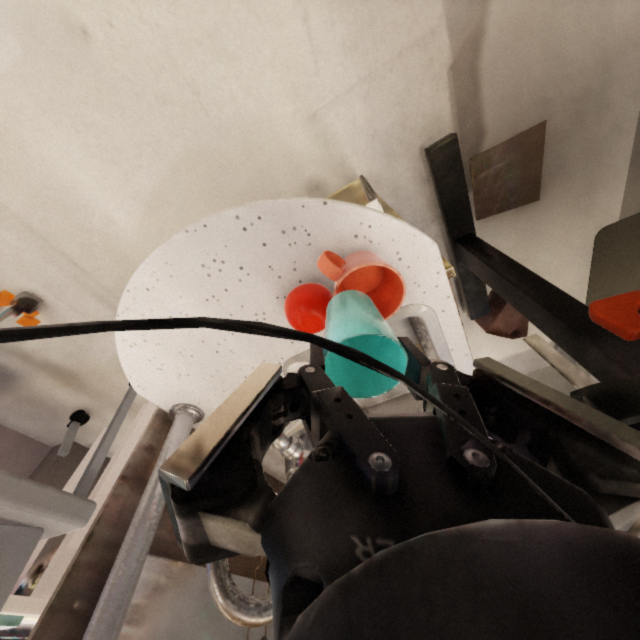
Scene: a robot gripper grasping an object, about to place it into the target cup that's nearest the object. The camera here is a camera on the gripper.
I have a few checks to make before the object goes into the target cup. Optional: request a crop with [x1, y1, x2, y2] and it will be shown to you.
[260, 200, 460, 400]
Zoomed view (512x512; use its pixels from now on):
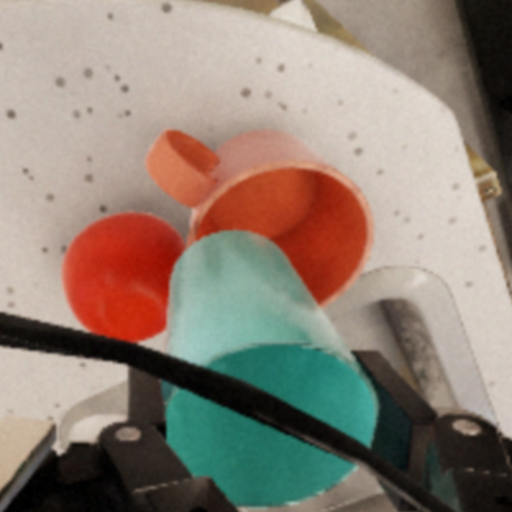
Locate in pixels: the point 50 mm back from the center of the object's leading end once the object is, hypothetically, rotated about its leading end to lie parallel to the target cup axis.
(256, 402)
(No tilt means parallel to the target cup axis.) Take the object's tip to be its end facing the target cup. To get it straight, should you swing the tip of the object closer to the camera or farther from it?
closer
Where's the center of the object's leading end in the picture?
(230, 284)
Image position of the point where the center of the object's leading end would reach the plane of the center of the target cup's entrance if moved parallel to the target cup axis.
(226, 263)
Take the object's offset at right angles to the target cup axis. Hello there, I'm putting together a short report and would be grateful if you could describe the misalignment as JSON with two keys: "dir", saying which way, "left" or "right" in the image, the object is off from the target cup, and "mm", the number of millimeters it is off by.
{"dir": "left", "mm": 17}
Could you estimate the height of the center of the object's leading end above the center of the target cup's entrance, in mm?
11 mm
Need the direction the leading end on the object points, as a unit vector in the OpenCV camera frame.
[-0.02, -0.53, 0.85]
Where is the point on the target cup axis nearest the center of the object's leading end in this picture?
(287, 268)
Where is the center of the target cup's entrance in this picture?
(280, 248)
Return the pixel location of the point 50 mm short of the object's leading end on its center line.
(256, 388)
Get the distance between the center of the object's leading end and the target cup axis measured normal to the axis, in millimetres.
17 mm
